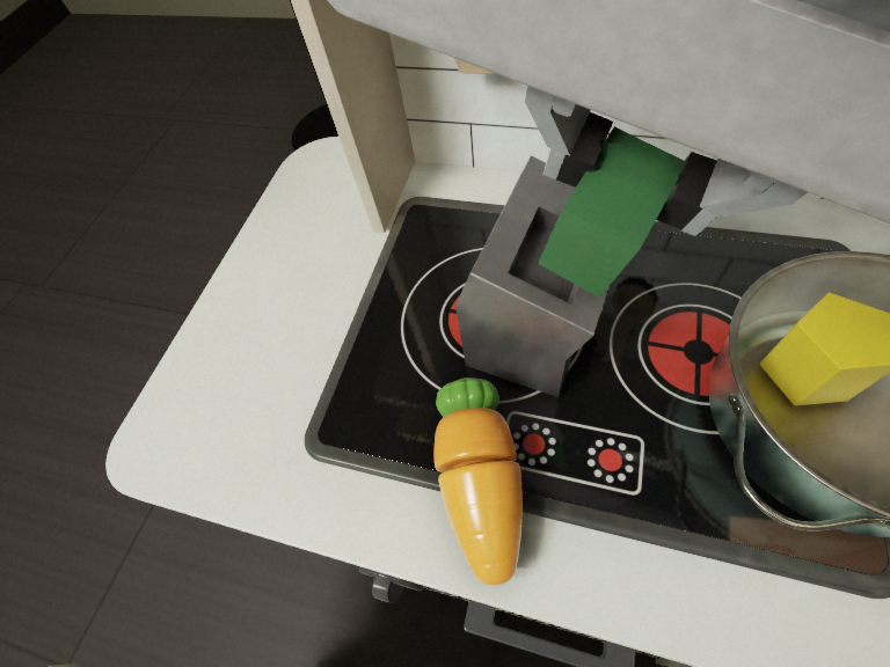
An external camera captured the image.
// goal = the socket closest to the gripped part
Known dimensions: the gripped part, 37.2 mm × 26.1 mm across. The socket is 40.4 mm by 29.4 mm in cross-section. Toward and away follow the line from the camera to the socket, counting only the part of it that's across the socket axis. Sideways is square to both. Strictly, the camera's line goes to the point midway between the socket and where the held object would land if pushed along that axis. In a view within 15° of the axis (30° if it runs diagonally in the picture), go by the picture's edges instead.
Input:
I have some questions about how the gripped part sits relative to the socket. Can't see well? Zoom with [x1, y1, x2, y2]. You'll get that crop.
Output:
[470, 100, 790, 420]
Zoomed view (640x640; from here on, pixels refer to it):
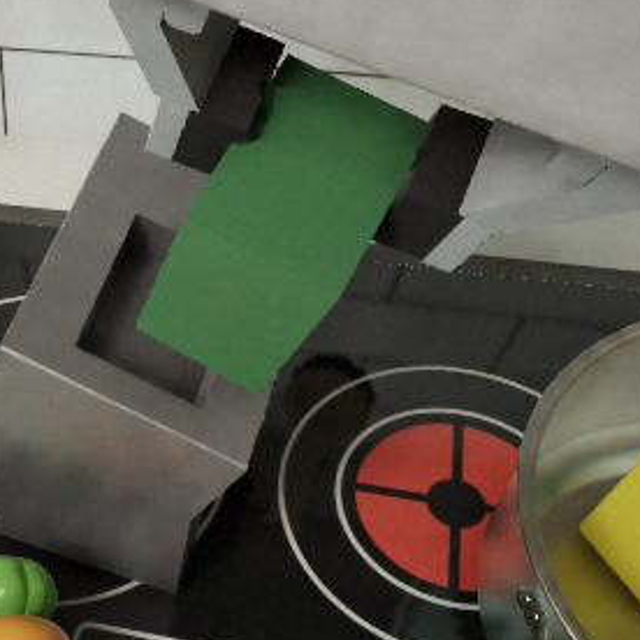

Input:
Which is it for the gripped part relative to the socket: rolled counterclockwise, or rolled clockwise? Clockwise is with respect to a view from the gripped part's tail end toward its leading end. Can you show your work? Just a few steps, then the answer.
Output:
Across its leading end, its midline runs from (179, 254) to (300, 319)
Matched to the socket, that would run from (176, 261) to (303, 313)
So it's rolled about 7° clockwise
Answer: Clockwise

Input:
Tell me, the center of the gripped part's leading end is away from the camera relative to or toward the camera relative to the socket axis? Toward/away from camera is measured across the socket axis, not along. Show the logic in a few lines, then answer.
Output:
Leading end at (239, 286), socket at (168, 306)
Gap along the axis ≈ 20.3 mm
Pushed straight in, it lands at (196, 341)
Its miss has a component of 13.0 px toward the camera
Scale that way ≈ 3.66 px/mm
Offset = 13.0 / 3.66 = 3.6 mm
Answer: Toward

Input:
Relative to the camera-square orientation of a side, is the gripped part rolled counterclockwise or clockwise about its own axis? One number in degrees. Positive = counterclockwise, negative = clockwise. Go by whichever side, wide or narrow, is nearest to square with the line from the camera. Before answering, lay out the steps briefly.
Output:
Across its leading end, its midline runs from (179, 254) to (300, 319)
Square to the camera, that would run from (180, 253) to (299, 320)
So it's rolled about 1° counterclockwise
Answer: 1

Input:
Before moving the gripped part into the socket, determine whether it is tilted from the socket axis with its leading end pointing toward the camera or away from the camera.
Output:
Away

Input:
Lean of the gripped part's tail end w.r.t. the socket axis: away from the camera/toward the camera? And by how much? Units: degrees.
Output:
Toward, 11°

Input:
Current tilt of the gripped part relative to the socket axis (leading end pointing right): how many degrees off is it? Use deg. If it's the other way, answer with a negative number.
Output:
4

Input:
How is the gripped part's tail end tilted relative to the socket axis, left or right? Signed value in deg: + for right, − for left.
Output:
-4

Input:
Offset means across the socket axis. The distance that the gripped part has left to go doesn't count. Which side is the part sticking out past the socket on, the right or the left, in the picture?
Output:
right

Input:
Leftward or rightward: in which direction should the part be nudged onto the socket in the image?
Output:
Leftward

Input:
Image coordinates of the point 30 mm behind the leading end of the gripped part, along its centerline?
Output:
(294, 198)

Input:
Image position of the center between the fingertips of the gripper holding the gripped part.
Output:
(303, 181)

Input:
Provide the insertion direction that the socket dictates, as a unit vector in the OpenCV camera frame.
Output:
[-0.19, 0.41, 0.89]

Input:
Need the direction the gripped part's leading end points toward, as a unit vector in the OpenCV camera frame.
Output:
[-0.02, 0.31, 0.95]

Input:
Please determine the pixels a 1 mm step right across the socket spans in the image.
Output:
4.7

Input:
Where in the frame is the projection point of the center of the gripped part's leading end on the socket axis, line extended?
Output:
(208, 249)
